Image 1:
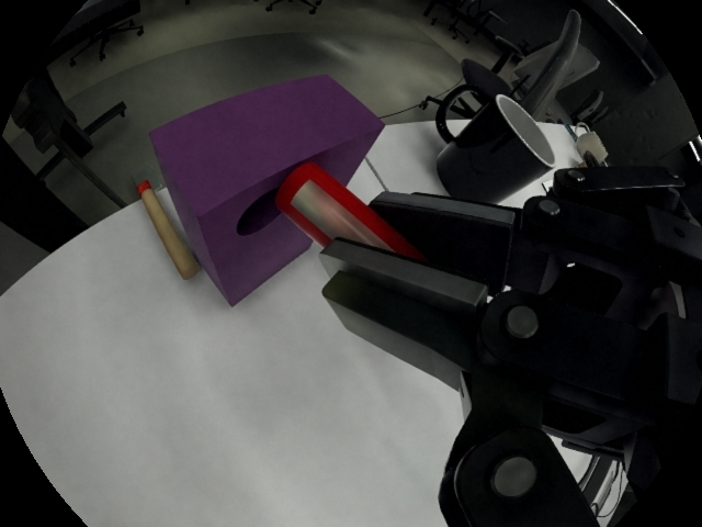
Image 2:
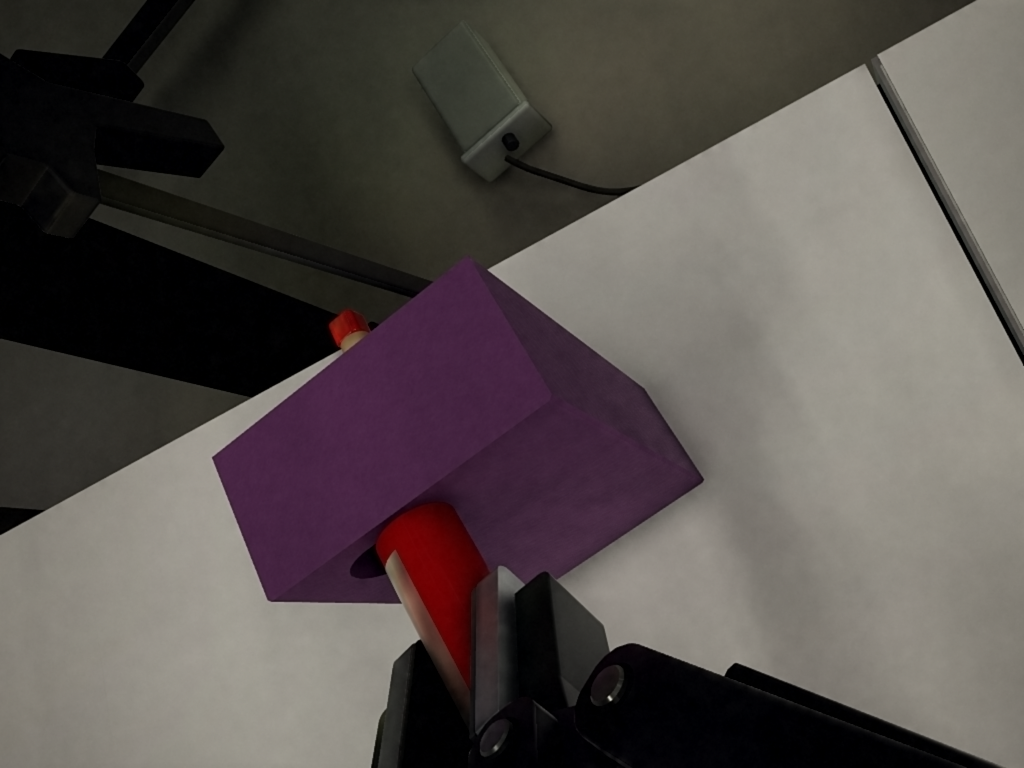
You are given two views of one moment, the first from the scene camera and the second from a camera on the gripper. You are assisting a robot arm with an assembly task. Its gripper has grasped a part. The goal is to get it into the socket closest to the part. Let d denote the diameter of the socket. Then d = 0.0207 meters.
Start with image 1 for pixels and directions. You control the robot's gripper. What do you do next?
Swing the part's rear end 8° left and 3° farther from the camera, pivoting on its leading end. Shift the part 11.3 mm left and 3.2 mm farther from the camera. Then slide it straight in.

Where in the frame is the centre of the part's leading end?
[296, 185]

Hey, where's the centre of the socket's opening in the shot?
[265, 211]

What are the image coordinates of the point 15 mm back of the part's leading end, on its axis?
[336, 219]

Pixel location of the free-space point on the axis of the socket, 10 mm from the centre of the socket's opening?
[286, 236]

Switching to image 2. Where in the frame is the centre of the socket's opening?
[400, 550]

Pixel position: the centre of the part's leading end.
[415, 529]

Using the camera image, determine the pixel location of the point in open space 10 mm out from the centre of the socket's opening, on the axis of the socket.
[421, 595]

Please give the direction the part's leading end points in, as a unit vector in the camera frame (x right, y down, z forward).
[-0.48, -0.70, 0.53]

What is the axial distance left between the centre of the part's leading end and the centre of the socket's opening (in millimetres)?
1.3

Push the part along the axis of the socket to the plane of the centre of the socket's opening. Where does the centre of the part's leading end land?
[412, 523]

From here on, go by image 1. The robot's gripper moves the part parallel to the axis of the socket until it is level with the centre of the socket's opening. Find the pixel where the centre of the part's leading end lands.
[293, 182]
